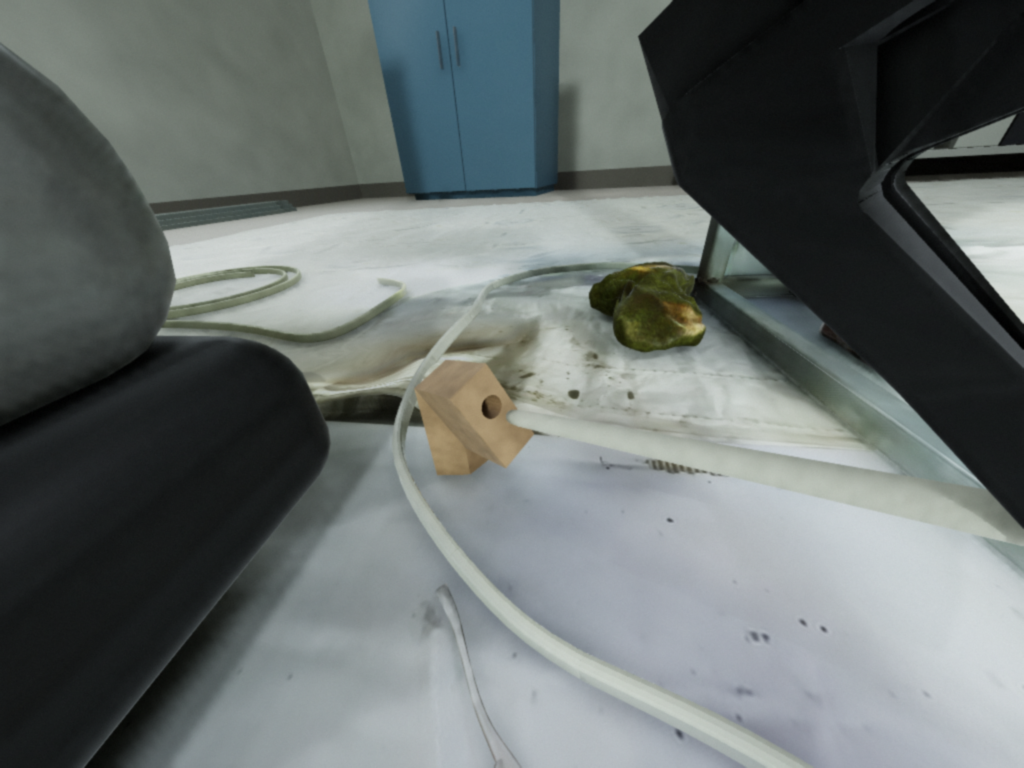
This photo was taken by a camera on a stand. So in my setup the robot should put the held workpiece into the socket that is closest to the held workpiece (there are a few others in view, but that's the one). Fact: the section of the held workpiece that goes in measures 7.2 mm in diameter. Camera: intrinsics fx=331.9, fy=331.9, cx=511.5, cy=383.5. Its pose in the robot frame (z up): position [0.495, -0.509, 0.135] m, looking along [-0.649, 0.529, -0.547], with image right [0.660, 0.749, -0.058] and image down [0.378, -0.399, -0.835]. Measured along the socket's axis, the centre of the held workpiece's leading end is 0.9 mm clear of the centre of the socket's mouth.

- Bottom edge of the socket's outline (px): x=488, y=418

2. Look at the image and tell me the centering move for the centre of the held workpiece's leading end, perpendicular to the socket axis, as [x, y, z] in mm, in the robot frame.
[-2.3, -6.4, 7.1]

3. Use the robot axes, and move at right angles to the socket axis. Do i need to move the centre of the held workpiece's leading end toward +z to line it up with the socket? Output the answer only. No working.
Yes

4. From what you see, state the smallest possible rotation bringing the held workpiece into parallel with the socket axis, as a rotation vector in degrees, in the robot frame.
[0, 3, -1]

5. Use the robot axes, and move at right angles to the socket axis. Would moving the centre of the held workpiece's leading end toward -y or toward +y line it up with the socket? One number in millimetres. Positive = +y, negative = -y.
-6.4
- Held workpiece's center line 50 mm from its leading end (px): x=600, y=434
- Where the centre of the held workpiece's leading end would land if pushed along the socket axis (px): x=507, y=415
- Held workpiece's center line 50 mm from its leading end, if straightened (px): x=600, y=442
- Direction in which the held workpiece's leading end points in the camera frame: [-0.60, -0.04, 0.80]
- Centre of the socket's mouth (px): x=491, y=407

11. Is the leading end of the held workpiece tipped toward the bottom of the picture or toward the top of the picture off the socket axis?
Down

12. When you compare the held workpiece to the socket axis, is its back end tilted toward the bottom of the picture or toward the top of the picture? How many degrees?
Up, 3 deg
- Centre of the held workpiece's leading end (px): x=508, y=415

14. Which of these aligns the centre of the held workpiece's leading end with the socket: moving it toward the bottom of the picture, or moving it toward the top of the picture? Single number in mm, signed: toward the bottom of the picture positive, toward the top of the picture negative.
-1.7

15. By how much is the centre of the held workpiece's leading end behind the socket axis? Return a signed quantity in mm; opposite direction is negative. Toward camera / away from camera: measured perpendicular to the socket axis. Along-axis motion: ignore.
9.7

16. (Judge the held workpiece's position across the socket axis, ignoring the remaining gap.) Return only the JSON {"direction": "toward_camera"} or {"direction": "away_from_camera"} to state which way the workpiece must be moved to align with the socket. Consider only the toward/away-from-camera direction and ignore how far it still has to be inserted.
{"direction": "toward_camera"}
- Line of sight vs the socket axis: 36 deg

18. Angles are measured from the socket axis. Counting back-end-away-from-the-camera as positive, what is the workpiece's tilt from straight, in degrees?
-2 degrees

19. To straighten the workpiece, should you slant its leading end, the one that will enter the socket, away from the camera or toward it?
toward
